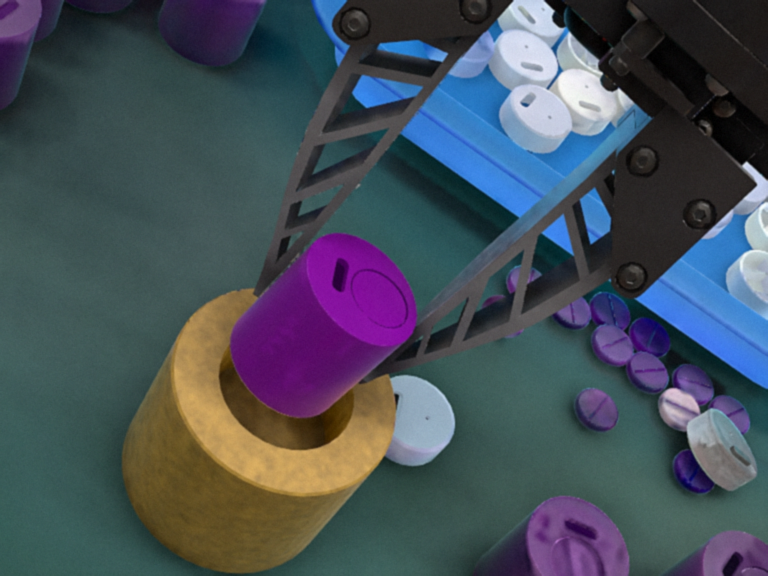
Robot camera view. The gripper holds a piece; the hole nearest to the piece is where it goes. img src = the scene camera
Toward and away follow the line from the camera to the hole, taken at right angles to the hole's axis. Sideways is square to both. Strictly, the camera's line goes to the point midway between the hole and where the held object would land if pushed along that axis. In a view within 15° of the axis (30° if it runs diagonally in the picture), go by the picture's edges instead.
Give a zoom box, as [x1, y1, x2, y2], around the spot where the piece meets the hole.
[70, 180, 380, 490]
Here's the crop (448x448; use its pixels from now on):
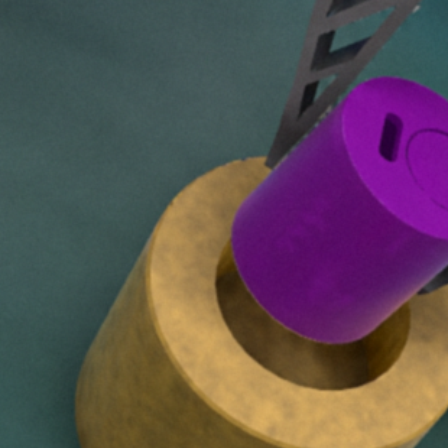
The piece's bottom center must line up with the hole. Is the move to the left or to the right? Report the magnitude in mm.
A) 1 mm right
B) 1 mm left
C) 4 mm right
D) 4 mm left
C
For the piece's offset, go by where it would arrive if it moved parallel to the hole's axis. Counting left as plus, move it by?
-4 mm
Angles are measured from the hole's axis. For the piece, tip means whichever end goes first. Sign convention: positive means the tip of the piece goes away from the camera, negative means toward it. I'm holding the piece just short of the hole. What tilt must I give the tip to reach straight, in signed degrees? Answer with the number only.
9
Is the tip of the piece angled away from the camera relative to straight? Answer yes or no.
no
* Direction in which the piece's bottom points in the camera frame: [-0.58, 0.54, 0.61]
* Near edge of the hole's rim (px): [266, 369]
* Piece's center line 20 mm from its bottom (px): [383, 194]
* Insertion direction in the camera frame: [-0.40, 0.55, 0.74]
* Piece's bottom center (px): [309, 264]
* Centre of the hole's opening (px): [314, 297]
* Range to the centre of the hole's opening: 29.5 cm
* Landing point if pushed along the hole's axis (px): [296, 282]
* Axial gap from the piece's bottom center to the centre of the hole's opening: 5 mm
